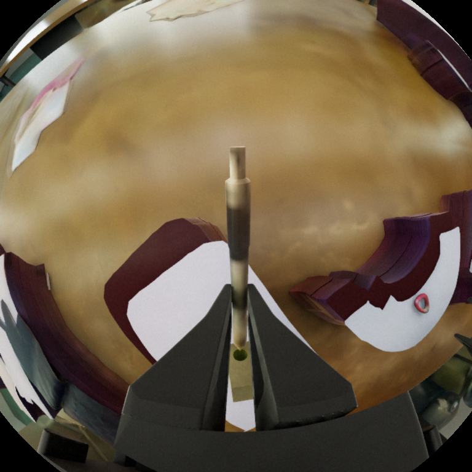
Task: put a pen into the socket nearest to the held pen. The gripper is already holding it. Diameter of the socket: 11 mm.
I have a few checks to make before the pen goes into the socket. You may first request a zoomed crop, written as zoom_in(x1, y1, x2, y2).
zoom_in(200, 290, 300, 390)
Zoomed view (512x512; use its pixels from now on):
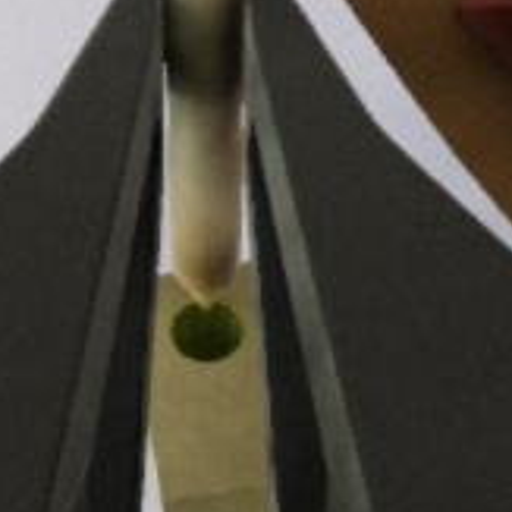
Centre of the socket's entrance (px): (207, 331)
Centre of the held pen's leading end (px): (206, 307)
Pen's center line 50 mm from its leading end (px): (204, 106)
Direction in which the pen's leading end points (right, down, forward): [0.02, 0.87, 0.49]
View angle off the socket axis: 28.0°
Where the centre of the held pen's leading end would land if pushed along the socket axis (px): (206, 309)

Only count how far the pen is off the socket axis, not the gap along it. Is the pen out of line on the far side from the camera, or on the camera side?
On the far side from the camera, 3.9 mm.

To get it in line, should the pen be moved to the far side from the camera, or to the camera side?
To the camera side, 3.9 mm.

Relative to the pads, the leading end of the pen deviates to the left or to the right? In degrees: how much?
Right, 0.2°

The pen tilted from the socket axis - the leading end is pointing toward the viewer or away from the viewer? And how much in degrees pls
Away, 1.2°

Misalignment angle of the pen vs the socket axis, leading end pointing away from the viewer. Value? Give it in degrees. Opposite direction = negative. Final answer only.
1.2
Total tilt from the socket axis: 1.2°
